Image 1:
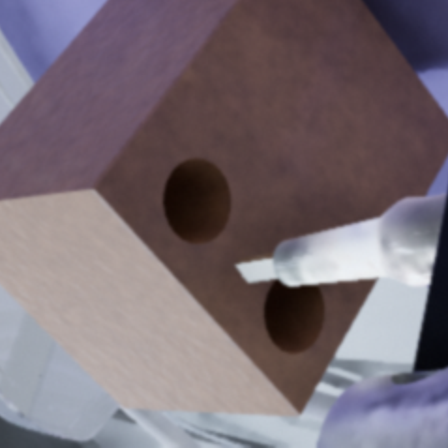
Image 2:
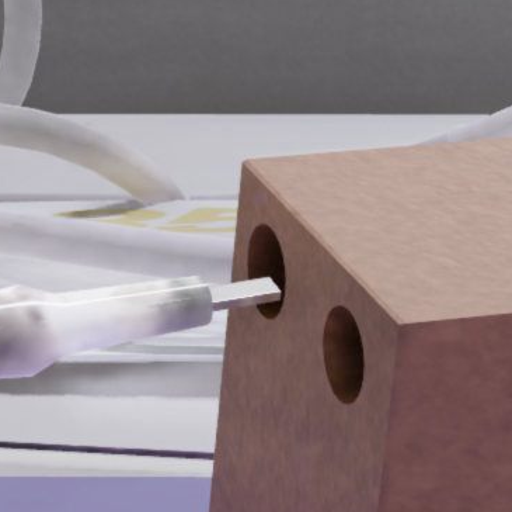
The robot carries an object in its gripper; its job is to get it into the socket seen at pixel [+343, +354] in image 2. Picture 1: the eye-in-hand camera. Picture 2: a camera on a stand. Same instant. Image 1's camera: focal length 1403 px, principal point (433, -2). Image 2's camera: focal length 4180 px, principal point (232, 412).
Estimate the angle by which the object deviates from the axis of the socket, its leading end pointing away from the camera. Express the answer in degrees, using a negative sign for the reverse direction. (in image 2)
+2
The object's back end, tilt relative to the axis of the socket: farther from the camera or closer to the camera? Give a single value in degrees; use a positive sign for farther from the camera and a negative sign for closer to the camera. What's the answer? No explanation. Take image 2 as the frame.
-2
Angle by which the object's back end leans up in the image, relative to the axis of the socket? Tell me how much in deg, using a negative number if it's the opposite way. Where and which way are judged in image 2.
-4
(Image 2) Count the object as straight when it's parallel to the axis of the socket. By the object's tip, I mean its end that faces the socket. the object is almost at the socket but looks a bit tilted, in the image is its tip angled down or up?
its tip is angled up.
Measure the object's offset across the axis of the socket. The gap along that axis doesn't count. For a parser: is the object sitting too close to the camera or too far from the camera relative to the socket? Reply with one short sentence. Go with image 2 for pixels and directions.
It is too far from the camera.
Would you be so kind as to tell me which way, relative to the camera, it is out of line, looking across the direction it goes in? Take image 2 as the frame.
Away from the camera
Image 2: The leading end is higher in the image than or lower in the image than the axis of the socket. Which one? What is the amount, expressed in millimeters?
8 mm higher
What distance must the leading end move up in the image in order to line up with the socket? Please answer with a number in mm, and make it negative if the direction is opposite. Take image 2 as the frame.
-8
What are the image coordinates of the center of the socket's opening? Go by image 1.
(197, 200)
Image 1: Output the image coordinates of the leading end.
(243, 270)
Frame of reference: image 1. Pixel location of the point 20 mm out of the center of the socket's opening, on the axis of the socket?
(311, 188)
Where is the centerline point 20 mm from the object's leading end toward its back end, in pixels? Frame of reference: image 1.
(359, 251)
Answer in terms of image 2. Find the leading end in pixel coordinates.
(275, 288)
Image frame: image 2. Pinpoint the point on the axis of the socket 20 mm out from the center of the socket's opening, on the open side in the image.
(163, 373)
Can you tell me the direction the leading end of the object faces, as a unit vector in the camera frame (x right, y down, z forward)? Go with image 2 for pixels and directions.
[0.90, -0.16, 0.41]
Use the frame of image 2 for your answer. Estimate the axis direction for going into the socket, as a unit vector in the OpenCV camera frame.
[0.92, -0.10, 0.38]
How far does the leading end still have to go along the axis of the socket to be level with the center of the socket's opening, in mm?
5 mm
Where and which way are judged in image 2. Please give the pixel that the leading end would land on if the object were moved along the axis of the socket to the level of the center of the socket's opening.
(317, 284)
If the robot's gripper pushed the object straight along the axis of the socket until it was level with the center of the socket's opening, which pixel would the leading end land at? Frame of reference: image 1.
(217, 272)
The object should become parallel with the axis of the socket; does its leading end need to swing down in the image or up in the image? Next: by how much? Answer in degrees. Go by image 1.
4° up
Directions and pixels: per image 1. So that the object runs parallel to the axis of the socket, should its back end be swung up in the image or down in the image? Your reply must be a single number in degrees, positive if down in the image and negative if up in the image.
+4
